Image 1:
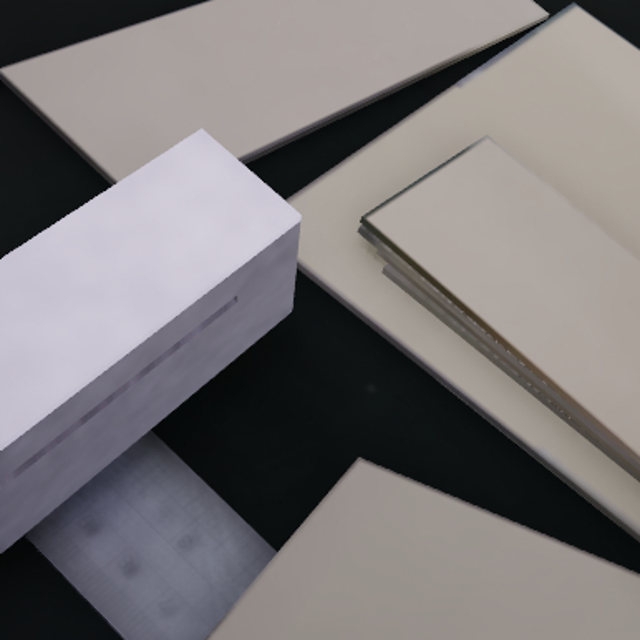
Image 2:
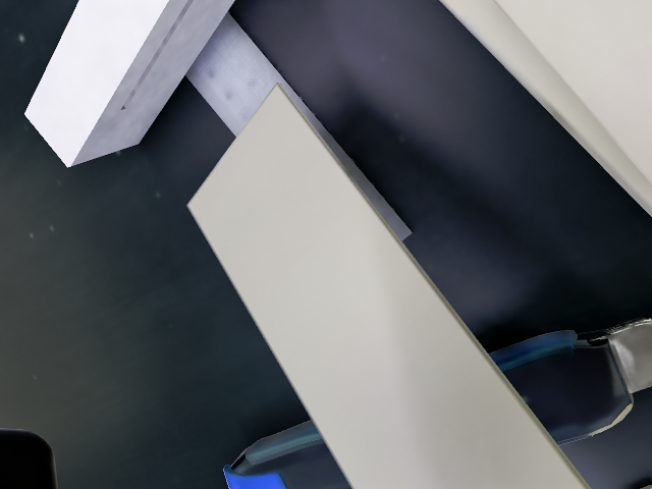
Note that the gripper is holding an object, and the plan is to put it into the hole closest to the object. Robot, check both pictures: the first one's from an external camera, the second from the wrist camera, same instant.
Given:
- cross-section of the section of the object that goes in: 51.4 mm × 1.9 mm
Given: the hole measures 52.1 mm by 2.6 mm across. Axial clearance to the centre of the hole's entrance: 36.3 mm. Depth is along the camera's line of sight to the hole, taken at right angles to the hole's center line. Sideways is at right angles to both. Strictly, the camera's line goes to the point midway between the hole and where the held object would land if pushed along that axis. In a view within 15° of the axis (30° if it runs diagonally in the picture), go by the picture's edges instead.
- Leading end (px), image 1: (260, 577)
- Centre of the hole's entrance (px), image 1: (108, 400)
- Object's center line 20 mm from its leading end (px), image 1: (371, 631)
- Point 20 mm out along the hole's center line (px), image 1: (198, 486)
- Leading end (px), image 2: (231, 147)
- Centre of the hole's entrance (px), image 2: (157, 54)
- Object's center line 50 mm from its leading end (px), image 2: (311, 267)
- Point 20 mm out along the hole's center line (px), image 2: (198, 103)
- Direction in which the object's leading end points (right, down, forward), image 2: [-0.51, -0.73, 0.46]
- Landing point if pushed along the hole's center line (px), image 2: (158, 59)
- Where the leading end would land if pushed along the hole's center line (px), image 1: (95, 417)
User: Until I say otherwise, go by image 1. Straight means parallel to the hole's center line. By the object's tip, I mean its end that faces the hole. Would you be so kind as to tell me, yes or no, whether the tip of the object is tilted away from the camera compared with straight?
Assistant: Yes
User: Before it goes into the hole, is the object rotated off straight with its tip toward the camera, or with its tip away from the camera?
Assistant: It's rotated with its tip away from the camera.
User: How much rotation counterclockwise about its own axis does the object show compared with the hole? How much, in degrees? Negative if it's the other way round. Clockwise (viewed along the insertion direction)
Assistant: -11
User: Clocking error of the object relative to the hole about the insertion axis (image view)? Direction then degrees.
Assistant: CW 11 deg
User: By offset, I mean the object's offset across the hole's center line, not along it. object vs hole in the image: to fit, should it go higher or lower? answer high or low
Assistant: high
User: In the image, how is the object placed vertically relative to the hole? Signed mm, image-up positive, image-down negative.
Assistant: -3.1 mm
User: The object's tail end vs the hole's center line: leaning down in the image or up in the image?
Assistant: Up
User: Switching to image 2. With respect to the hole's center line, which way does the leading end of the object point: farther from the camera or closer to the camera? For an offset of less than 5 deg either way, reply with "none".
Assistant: Farther
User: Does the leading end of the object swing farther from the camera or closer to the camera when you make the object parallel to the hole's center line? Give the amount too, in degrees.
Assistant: Closer, 24 deg
